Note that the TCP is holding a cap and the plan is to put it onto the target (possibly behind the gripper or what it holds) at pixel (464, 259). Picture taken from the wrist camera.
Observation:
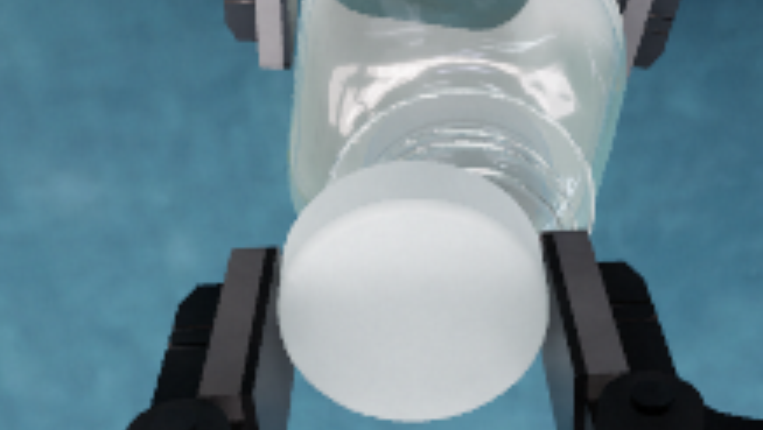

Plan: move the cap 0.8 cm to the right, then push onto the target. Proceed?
Yes. It's already straight, so go ahead.
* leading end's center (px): (413, 275)
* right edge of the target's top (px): (570, 253)
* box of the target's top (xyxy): [360, 169, 569, 342]
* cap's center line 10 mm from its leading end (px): (414, 314)
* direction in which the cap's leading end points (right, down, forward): [-0.05, -0.57, 0.82]
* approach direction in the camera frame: [-0.05, -0.58, 0.81]
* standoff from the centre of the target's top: 0.5 cm
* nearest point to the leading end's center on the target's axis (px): (466, 278)
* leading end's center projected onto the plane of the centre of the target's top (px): (412, 257)
